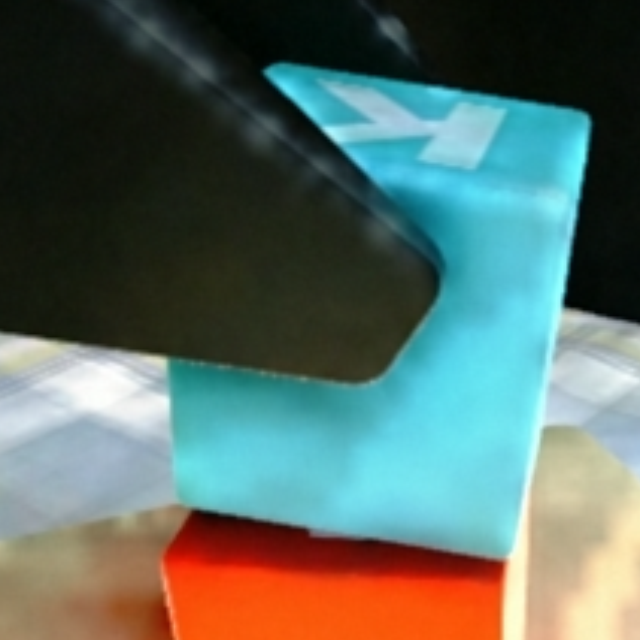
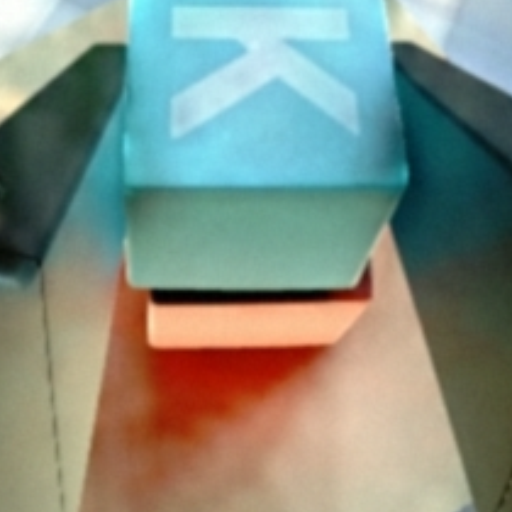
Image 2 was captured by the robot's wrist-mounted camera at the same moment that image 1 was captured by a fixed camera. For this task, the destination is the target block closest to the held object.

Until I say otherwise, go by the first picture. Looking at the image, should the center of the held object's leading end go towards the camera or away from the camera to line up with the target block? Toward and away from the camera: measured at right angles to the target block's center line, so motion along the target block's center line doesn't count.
Towards
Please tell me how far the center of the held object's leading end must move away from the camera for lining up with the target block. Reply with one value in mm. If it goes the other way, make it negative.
-2.4
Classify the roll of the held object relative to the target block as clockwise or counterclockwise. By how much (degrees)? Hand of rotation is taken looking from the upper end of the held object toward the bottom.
1° clockwise
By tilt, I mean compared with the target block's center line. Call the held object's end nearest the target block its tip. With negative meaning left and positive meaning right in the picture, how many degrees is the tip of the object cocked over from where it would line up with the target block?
-6°
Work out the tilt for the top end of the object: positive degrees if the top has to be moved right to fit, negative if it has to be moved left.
-6°
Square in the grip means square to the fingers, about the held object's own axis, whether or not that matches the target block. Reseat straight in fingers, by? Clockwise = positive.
-2°
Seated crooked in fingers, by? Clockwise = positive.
+2°
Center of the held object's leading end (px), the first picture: (379, 452)
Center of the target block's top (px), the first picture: (364, 480)
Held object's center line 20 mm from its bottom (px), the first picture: (392, 250)
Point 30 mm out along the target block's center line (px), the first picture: (343, 151)
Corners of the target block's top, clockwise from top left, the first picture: (256, 399), (532, 416), (506, 585), (152, 560)
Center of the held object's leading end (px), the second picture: (240, 188)
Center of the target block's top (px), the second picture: (259, 198)
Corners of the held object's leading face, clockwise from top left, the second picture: (135, 93), (339, 96), (355, 290), (127, 289)
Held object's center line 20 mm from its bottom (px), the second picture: (254, 113)
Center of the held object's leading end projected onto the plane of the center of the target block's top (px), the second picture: (239, 192)
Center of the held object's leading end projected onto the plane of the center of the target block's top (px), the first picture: (380, 466)
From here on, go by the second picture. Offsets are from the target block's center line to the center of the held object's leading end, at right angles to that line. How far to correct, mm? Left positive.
-2.9 mm
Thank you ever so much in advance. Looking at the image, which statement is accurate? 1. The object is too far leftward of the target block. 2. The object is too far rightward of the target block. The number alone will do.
1
